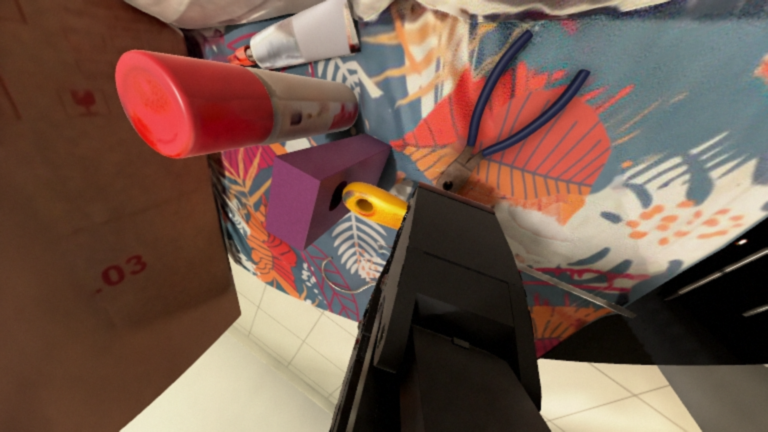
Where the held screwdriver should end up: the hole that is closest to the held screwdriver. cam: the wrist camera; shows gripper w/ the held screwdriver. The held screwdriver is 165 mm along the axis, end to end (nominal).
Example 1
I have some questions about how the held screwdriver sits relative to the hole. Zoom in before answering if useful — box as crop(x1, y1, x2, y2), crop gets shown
crop(300, 120, 410, 230)
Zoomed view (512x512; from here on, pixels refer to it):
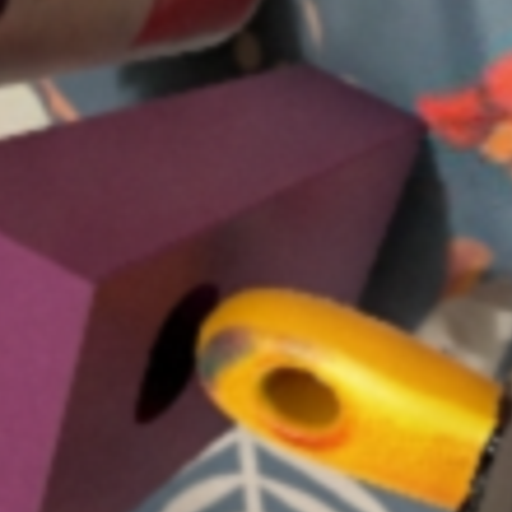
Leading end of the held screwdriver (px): (202, 328)
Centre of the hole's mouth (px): (177, 353)
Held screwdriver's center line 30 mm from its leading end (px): (418, 423)
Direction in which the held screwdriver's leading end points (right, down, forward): [-0.91, -0.40, 0.12]
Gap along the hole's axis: 2 mm
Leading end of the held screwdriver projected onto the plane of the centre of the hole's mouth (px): (186, 319)
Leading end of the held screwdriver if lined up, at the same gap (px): (193, 362)

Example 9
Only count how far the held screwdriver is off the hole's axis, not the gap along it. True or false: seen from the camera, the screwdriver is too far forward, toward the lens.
True

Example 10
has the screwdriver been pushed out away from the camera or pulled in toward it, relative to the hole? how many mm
pulled in toward the camera, 3 mm

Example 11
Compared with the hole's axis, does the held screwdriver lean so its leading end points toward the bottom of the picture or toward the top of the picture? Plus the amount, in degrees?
Down, 5°

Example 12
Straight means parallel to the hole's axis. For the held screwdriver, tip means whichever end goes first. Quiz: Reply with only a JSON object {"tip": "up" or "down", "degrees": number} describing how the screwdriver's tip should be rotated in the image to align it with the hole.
{"tip": "up", "degrees": 5}
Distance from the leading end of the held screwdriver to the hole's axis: 5 mm
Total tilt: 5°
